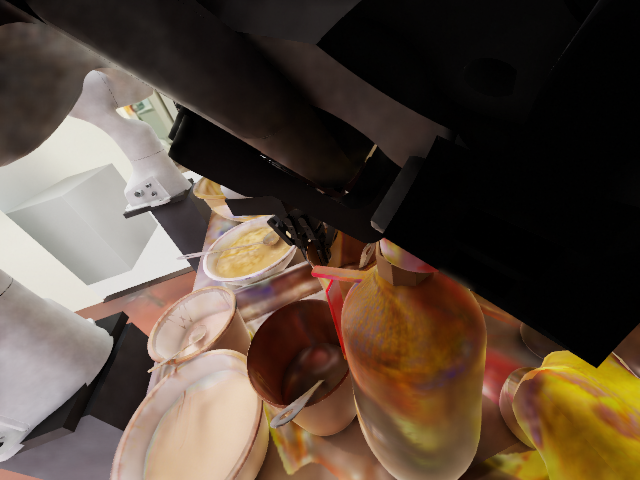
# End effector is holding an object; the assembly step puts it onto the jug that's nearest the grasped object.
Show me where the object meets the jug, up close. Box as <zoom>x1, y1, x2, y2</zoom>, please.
<zoom>350, 170, 530, 350</zoom>
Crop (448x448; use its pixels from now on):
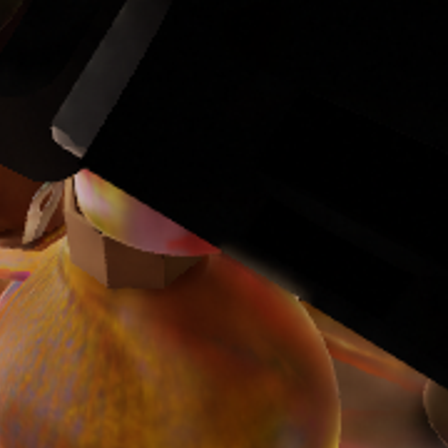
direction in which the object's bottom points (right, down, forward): [0.20, 0.79, 0.58]
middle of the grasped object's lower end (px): (175, 191)
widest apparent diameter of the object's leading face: 210 px
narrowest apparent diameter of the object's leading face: 125 px
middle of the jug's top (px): (129, 189)
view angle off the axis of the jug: 50°
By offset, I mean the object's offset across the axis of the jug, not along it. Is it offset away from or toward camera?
Toward
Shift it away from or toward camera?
Away
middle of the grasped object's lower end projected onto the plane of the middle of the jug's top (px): (176, 241)
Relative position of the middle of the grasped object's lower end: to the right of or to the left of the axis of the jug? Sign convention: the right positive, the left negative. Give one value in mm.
9
